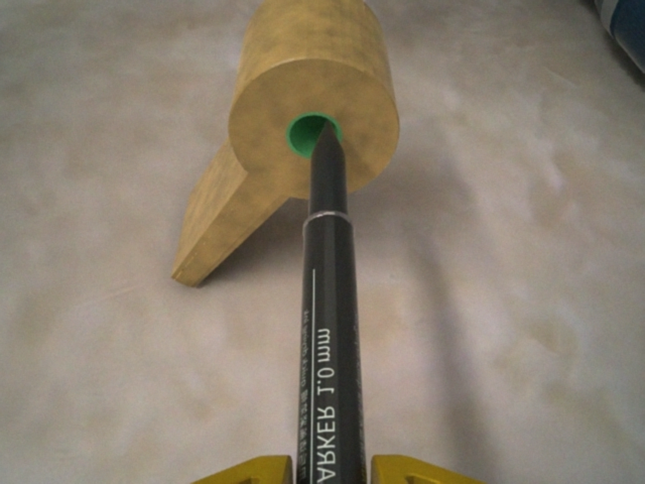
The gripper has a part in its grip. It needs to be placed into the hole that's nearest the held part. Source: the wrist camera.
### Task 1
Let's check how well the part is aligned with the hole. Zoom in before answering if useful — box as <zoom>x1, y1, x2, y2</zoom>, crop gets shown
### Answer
<zoom>260, 30, 430, 200</zoom>
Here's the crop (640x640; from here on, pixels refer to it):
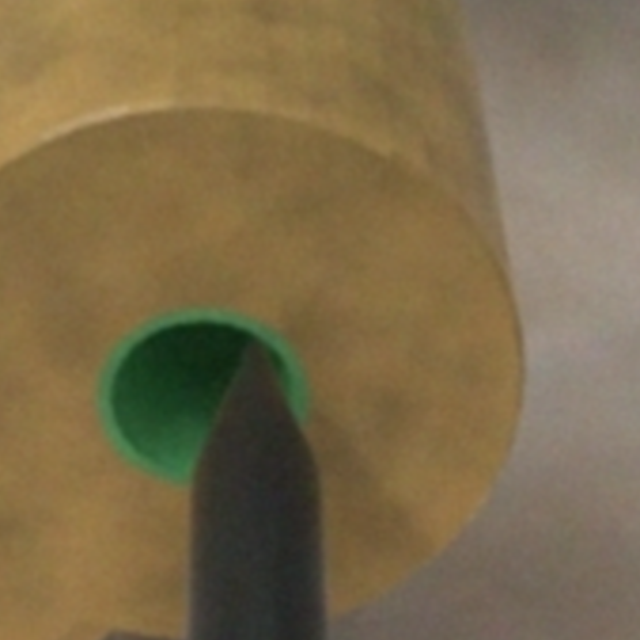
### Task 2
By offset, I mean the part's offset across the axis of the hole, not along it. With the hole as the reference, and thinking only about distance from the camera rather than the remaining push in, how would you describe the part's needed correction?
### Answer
Further from the camera
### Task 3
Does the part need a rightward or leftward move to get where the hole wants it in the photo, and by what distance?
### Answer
Leftward, 3.7 mm
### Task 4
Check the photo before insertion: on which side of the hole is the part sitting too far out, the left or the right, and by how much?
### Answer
The right, 3.7 mm
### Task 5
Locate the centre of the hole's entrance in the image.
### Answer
[203, 400]
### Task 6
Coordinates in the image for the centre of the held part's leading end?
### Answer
[254, 339]
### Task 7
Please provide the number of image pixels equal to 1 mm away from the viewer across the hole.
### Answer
11.7
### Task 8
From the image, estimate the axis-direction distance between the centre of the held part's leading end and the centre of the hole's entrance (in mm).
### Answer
2.8 mm
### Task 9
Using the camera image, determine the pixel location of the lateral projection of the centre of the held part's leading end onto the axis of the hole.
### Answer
[202, 423]
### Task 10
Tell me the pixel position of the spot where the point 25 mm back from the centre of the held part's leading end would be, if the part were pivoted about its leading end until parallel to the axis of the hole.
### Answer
[260, 574]
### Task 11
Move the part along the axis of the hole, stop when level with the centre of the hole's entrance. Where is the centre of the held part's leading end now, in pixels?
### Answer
[254, 316]
